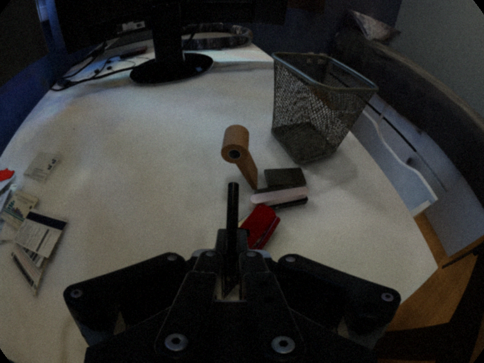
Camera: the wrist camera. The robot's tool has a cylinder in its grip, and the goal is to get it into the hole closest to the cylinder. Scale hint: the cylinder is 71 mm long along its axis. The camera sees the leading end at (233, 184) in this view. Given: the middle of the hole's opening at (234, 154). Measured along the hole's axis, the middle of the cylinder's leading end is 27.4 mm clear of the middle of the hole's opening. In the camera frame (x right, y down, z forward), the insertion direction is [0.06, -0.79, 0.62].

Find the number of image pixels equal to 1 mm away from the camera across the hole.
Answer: 0.8
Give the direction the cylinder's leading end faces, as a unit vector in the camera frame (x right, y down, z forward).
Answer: [0.01, -0.90, 0.44]
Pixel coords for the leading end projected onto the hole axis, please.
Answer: (231, 179)
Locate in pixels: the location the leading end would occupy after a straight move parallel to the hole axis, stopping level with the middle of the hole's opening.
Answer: (236, 159)
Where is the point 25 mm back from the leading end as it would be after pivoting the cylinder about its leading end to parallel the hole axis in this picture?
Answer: (230, 211)
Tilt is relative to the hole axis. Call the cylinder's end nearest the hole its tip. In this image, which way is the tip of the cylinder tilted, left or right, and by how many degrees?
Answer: Left, 4 degrees
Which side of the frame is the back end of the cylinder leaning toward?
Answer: Right
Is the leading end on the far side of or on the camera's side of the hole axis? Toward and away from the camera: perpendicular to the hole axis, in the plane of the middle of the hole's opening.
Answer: far side
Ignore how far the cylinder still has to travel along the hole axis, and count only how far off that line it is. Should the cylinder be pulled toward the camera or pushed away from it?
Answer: pulled
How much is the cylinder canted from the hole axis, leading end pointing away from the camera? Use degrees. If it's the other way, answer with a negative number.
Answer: -11
